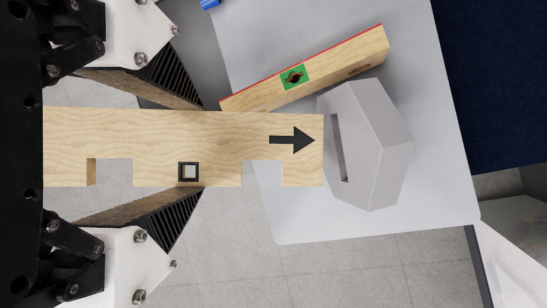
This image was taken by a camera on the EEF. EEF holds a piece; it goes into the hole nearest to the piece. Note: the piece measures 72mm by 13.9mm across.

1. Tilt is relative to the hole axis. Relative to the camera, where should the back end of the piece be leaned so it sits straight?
Toward the camera
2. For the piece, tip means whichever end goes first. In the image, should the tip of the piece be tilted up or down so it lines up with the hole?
up
